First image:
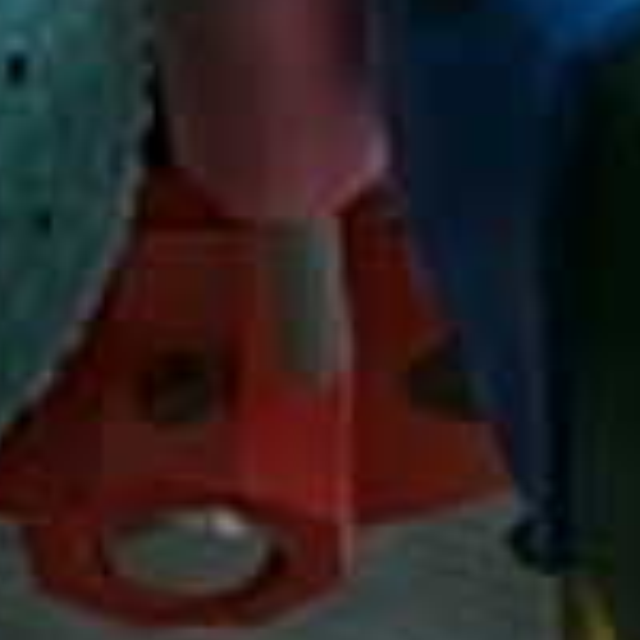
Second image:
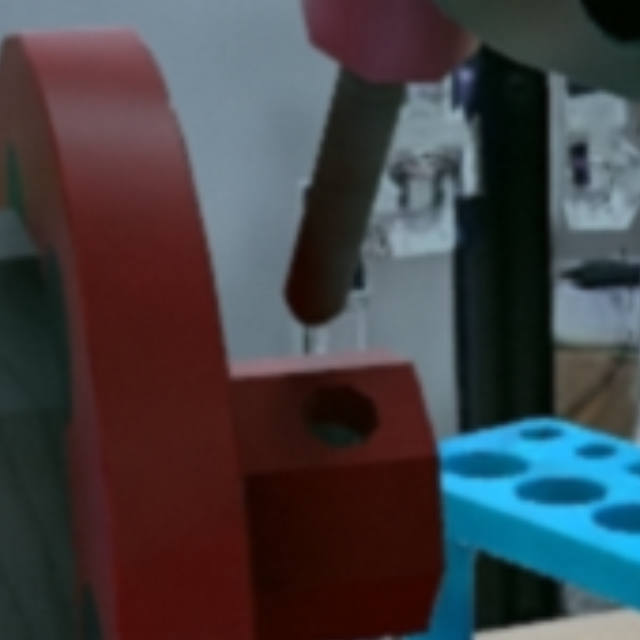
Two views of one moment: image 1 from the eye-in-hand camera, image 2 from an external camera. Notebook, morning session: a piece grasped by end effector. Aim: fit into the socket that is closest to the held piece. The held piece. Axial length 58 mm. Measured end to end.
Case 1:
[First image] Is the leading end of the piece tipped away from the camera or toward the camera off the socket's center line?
away

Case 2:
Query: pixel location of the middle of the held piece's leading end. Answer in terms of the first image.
(308, 367)

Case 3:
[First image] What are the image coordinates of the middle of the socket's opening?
(173, 390)

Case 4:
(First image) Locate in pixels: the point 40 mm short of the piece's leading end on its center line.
(276, 38)

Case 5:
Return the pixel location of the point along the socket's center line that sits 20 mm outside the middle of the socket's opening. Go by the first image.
(137, 224)

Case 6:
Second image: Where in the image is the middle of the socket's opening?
(340, 416)

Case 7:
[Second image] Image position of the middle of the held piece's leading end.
(310, 313)

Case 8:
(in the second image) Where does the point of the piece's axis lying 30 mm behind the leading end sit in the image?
(386, 30)

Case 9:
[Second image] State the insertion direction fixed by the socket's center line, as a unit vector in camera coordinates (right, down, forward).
[-0.14, 0.57, 0.81]

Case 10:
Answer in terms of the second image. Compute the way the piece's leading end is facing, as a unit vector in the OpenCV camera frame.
[-0.21, 0.60, 0.77]

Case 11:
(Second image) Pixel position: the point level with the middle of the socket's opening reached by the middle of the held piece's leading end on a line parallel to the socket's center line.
(308, 323)

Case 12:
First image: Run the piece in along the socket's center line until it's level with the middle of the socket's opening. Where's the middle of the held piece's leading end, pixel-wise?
(309, 377)

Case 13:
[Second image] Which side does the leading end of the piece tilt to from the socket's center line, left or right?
left

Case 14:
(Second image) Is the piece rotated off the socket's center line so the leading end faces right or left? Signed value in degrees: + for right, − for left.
-4
